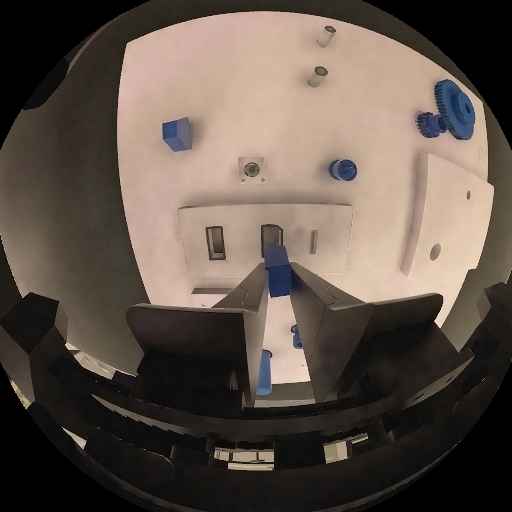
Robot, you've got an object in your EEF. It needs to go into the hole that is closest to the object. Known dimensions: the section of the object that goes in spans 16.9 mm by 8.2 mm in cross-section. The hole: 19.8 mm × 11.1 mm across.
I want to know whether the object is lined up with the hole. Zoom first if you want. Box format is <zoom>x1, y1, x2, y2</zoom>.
<zoom>220, 210, 320, 310</zoom>
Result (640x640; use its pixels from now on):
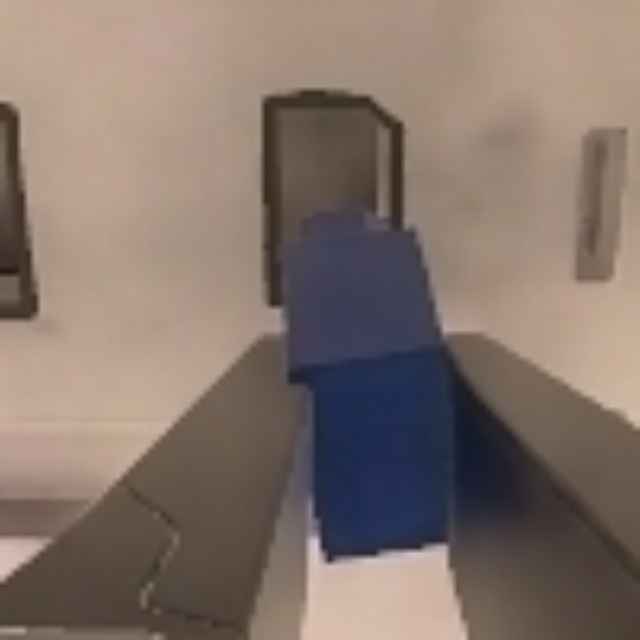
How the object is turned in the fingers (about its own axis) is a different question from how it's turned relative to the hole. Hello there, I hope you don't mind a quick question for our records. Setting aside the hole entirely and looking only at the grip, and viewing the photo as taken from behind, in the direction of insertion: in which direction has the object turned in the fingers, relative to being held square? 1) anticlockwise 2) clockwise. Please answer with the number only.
1
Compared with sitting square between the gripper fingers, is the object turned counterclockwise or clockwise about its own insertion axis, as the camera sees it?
Counterclockwise
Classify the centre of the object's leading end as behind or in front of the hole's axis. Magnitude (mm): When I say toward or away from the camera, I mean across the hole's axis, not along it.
6.0 mm behind
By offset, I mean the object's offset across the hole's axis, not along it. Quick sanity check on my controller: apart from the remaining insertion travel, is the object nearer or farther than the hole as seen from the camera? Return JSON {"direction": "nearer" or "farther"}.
{"direction": "farther"}
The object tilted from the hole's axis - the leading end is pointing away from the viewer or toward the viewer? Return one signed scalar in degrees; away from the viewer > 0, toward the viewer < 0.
-9
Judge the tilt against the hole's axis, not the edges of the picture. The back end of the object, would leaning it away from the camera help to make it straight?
No
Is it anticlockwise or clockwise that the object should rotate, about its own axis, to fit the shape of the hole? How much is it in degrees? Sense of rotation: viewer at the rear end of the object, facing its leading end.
9° clockwise
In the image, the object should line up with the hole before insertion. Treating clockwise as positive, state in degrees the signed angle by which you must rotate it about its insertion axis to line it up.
+9°
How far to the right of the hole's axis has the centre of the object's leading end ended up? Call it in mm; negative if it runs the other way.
0.5
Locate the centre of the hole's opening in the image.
(333, 202)
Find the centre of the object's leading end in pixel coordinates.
(354, 284)
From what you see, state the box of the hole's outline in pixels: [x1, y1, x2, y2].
[278, 108, 389, 292]
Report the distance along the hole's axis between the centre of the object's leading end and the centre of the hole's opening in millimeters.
7.2 mm
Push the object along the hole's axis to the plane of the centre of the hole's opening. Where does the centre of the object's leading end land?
(349, 255)
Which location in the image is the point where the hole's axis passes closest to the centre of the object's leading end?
(338, 228)
